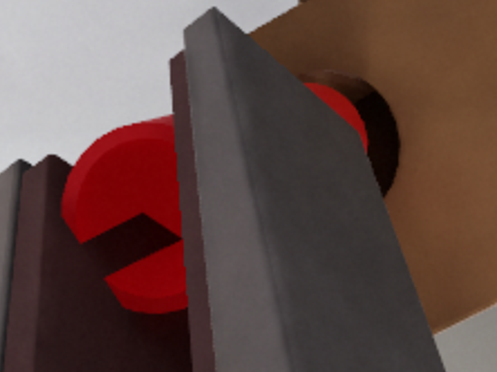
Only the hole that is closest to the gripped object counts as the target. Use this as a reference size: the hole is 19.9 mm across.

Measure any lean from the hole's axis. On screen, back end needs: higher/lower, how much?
Higher, 9°
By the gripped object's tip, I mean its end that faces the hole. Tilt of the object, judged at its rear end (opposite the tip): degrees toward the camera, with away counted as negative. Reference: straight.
8°
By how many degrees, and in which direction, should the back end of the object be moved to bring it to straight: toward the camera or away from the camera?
8°, away from the camera
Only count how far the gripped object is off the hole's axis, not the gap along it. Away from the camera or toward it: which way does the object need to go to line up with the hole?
toward
